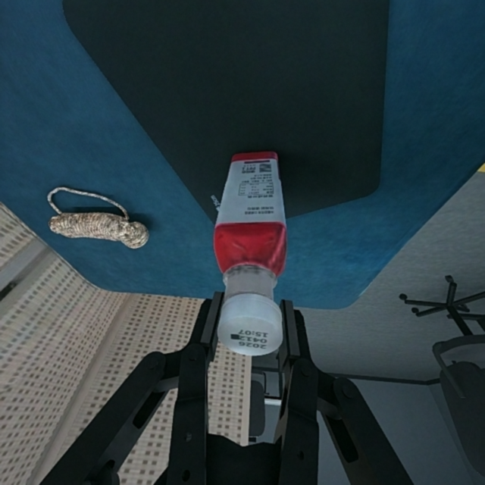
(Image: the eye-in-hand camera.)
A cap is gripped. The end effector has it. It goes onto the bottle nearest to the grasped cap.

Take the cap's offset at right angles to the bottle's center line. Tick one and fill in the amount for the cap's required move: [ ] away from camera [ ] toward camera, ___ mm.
Toward camera, 2.5 mm
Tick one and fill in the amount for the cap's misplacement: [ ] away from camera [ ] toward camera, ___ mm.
Away from camera, 2.5 mm
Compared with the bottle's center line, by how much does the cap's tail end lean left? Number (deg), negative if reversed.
1
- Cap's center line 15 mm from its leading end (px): [249, 335]
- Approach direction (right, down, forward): [0.08, -0.73, 0.67]
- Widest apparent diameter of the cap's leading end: 60 px
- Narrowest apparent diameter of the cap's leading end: 39 px
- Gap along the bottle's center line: 6.8 mm
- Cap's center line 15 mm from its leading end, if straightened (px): [249, 338]
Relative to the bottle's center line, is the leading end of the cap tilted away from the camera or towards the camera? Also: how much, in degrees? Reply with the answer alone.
Away, 15°
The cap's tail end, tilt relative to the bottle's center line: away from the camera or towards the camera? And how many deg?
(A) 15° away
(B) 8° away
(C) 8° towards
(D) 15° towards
D
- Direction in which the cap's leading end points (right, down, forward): [0.10, -0.53, 0.84]
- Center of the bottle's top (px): [248, 303]
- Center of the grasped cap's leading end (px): [251, 314]
